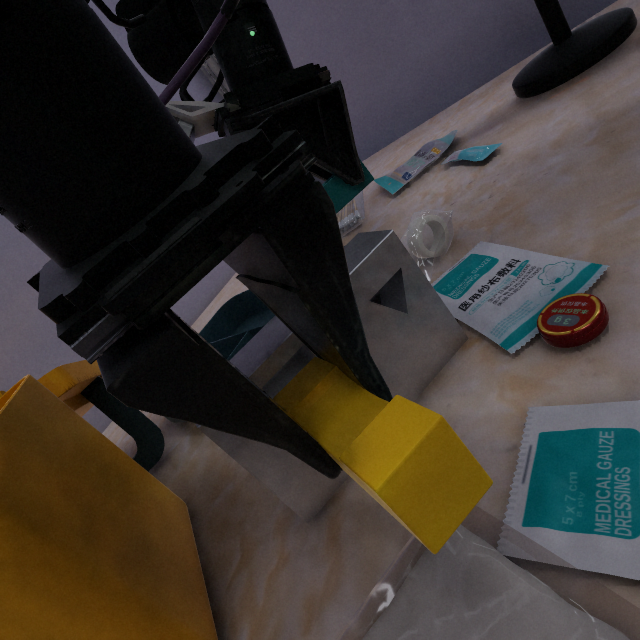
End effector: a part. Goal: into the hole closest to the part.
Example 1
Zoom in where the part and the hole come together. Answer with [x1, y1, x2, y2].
[220, 280, 540, 600]
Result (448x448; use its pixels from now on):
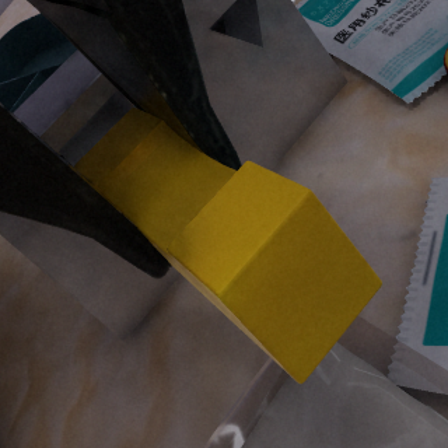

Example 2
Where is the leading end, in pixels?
[132, 167]

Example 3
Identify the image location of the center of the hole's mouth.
[118, 151]

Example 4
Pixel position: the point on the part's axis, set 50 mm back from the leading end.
[225, 232]

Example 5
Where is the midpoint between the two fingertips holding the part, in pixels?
[170, 201]

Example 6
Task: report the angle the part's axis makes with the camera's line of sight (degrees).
27.7°

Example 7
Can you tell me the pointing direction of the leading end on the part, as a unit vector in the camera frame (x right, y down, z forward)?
[-0.39, -0.11, 0.91]

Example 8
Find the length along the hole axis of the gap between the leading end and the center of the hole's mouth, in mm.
24 mm

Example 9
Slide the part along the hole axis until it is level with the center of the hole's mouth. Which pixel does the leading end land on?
[101, 145]

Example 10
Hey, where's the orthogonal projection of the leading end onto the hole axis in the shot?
[150, 173]

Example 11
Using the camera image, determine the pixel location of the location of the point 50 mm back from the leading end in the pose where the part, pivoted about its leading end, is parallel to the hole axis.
[228, 237]

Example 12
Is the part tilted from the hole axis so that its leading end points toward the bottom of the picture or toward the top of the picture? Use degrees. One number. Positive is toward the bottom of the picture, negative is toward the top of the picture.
1.4

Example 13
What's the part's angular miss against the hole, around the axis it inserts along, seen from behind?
1.6 degrees clockwise

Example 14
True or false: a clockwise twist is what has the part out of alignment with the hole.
True

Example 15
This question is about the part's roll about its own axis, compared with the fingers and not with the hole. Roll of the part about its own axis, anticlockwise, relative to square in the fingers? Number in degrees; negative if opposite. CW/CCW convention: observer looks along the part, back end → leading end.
-1.2

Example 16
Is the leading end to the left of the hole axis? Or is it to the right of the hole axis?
left

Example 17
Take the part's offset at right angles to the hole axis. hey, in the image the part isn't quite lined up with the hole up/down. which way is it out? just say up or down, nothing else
up

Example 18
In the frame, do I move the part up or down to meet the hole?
down
